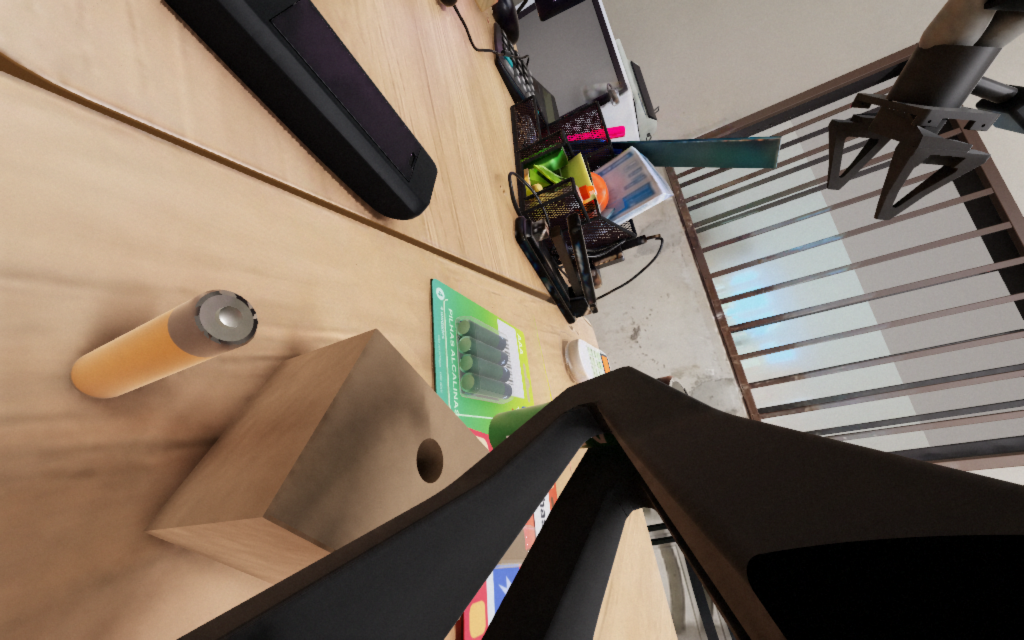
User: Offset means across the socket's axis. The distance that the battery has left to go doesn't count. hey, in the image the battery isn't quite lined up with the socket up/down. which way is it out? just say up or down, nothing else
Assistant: up
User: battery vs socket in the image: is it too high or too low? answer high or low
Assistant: high
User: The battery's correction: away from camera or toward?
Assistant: Away from the camera.
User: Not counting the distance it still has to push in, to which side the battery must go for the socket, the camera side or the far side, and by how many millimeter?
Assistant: To the far side, 5.3 mm.
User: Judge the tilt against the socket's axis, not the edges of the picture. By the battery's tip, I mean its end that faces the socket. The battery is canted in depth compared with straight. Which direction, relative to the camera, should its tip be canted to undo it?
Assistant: Toward the camera
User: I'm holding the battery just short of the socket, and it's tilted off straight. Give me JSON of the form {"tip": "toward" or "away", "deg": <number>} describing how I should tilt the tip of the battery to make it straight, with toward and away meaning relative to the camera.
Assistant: {"tip": "toward", "deg": 18}
